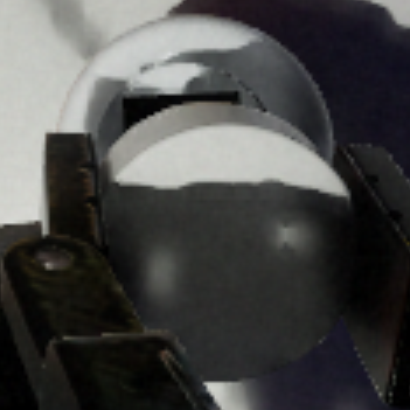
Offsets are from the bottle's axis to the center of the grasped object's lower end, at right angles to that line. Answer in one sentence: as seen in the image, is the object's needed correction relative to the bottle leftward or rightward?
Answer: Its needed correction is leftward.

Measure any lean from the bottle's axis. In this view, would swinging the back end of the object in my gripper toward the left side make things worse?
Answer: No

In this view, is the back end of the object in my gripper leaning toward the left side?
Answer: No

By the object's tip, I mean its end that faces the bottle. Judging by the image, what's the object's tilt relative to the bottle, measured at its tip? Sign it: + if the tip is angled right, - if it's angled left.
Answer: -11.3°

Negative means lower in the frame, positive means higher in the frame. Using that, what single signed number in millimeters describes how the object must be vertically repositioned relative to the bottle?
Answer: +9.5 mm

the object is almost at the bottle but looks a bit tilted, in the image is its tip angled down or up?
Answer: its tip is angled up.
